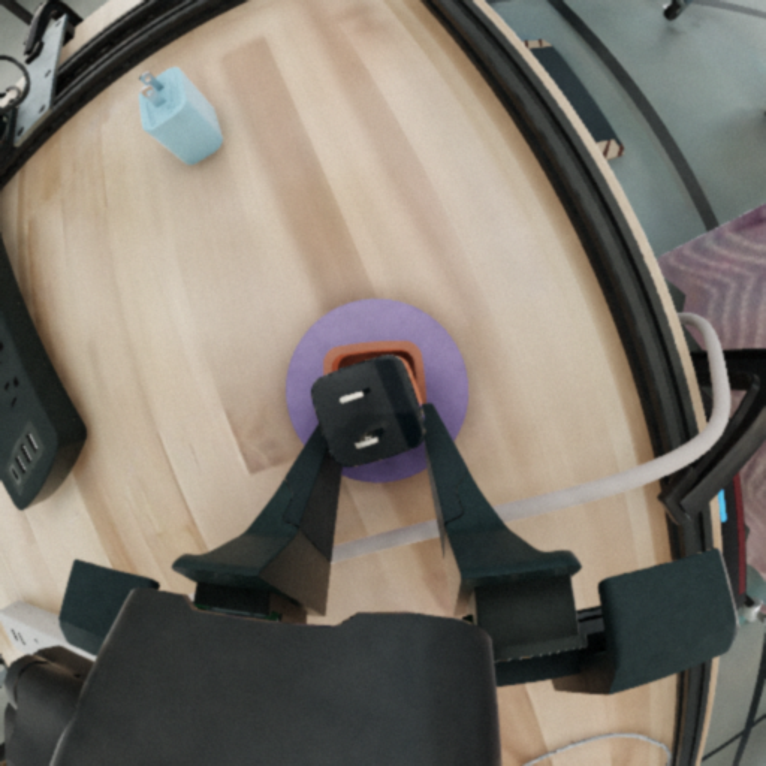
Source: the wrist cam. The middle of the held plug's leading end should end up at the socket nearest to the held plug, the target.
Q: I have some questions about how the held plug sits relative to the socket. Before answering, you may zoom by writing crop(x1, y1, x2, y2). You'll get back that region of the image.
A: crop(290, 320, 470, 500)
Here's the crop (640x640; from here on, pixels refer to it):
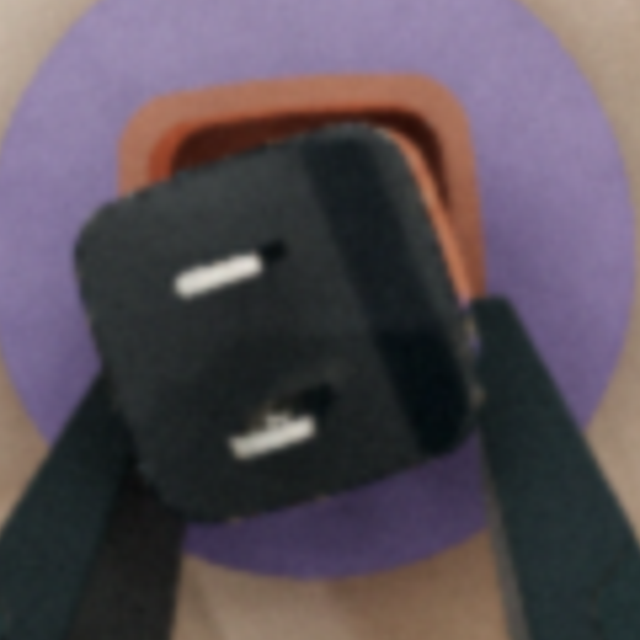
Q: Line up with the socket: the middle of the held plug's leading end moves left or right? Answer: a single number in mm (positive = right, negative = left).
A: -2.9
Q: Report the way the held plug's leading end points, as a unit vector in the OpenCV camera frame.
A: [0.10, -0.05, 0.99]
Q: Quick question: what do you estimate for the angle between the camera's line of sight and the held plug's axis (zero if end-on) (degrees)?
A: 8
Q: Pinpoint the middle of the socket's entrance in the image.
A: (299, 255)
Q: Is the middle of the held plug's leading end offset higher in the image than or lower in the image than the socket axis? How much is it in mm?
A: 3.3 mm lower
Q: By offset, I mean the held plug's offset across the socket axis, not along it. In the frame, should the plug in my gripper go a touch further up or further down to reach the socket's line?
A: up
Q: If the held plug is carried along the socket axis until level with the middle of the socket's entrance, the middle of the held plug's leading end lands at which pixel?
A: (324, 285)
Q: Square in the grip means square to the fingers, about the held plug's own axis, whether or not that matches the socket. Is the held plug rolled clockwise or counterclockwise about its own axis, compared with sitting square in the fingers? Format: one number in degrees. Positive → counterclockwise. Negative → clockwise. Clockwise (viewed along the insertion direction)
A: 13
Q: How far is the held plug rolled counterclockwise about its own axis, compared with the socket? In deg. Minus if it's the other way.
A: 14
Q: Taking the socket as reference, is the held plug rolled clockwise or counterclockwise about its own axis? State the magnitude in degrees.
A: 14° counterclockwise
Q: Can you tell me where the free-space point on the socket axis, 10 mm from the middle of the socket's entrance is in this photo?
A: (288, 260)
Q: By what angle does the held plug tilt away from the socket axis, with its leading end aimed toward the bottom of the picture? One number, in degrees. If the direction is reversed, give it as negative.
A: -1
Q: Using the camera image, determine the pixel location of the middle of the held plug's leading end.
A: (321, 287)
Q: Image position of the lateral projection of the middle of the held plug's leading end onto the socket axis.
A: (296, 257)
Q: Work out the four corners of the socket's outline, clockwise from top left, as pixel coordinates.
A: (140, 118), (442, 95), (462, 394), (162, 410)
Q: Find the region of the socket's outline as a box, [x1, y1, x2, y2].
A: [140, 95, 462, 410]
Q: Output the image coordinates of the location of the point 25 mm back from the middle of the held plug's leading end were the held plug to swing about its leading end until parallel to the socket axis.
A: (292, 307)
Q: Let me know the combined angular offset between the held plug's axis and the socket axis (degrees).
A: 1
